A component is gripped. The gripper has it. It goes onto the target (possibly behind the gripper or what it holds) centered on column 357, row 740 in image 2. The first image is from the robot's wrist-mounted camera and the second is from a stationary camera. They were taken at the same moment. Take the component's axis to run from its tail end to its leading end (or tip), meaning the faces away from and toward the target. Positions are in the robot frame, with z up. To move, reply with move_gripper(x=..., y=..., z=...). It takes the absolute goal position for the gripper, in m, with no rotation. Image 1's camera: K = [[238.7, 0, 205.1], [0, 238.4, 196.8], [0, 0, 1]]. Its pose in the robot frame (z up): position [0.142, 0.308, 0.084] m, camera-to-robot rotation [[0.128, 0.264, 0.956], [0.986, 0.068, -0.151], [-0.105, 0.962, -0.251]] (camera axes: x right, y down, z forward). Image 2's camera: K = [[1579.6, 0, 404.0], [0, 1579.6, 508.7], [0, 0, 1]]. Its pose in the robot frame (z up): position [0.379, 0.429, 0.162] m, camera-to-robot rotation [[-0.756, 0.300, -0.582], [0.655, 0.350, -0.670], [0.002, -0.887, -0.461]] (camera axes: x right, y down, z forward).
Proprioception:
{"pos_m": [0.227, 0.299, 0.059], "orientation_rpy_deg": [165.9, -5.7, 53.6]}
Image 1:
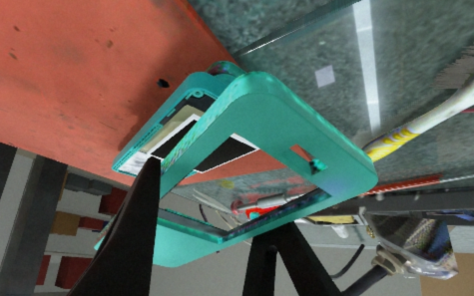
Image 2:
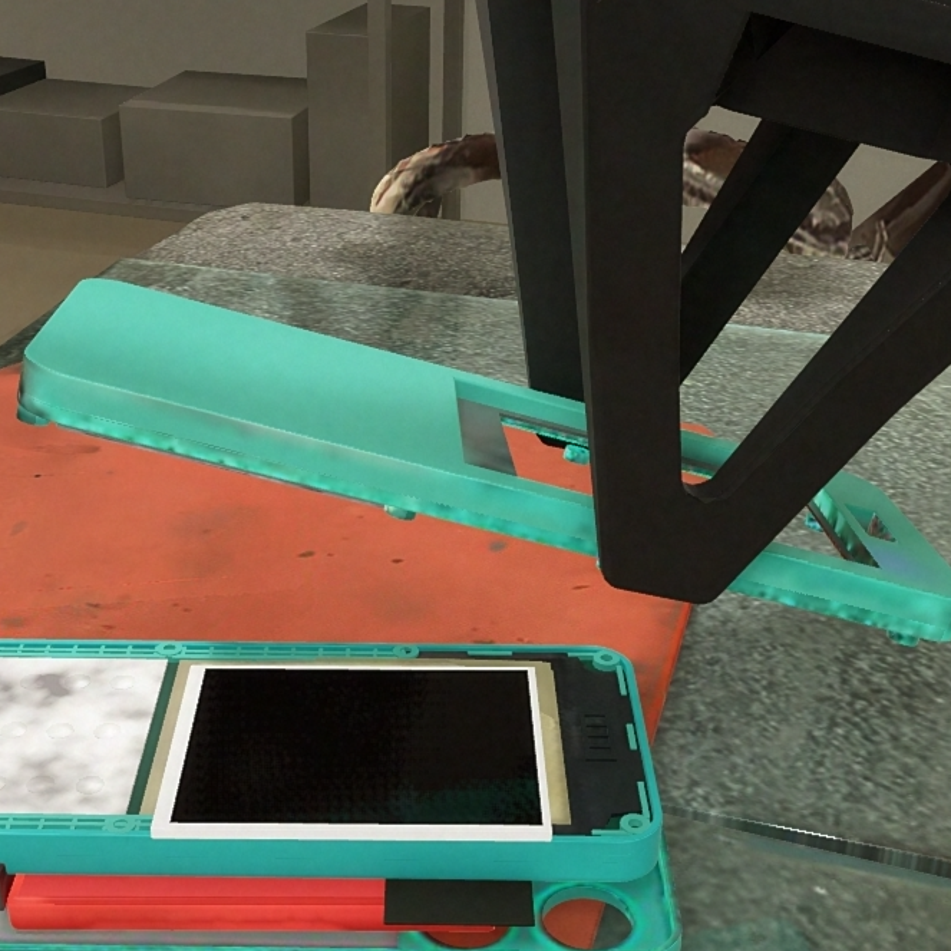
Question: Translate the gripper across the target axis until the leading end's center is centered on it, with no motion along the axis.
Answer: move_gripper(x=0.246, y=0.296, z=0.059)

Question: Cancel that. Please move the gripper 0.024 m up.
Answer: move_gripper(x=0.227, y=0.299, z=0.083)
